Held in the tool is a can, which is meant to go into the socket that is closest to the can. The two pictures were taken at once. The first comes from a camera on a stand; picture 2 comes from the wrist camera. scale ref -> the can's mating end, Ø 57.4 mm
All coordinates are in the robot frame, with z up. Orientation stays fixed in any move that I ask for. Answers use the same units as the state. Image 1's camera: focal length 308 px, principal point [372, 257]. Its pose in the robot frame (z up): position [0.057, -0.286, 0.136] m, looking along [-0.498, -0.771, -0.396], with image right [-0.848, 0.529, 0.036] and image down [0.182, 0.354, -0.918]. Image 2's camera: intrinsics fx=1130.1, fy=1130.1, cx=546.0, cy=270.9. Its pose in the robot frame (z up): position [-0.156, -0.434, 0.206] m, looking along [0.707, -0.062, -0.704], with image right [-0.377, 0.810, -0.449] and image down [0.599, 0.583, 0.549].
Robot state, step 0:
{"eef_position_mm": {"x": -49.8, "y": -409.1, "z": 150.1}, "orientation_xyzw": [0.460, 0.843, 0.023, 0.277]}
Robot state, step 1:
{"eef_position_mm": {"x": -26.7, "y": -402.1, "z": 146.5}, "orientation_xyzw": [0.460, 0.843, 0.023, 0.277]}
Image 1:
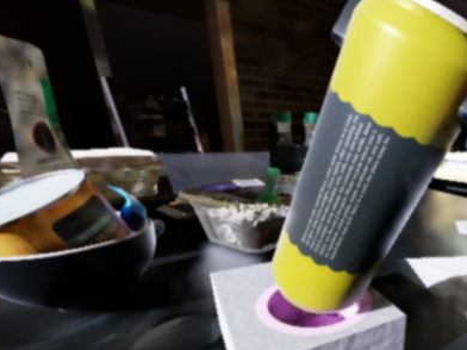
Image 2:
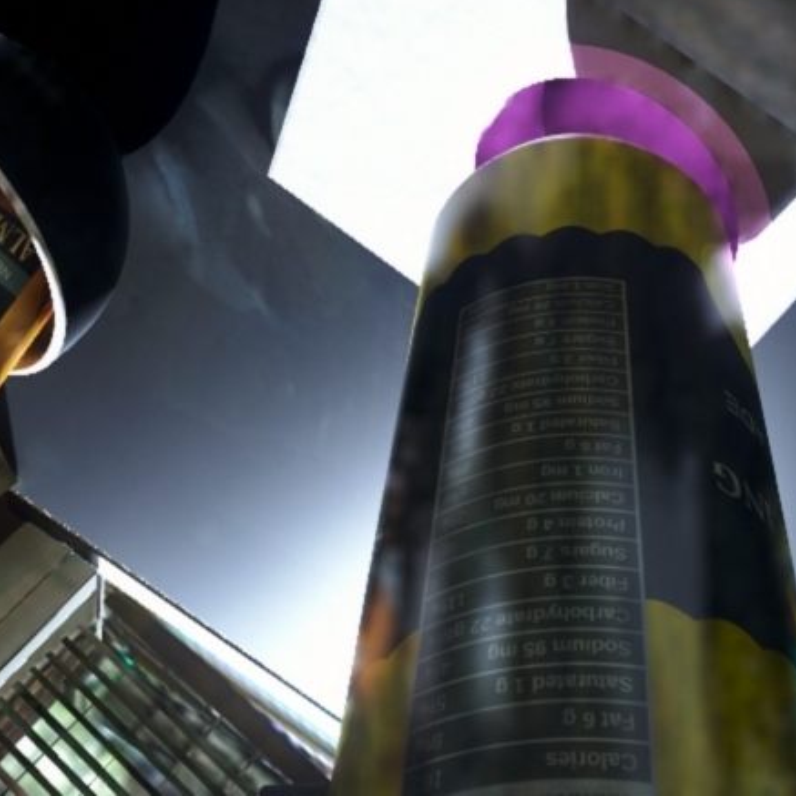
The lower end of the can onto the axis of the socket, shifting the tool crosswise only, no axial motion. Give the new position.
{"x": -26.5, "y": -402.8, "z": 146.5}
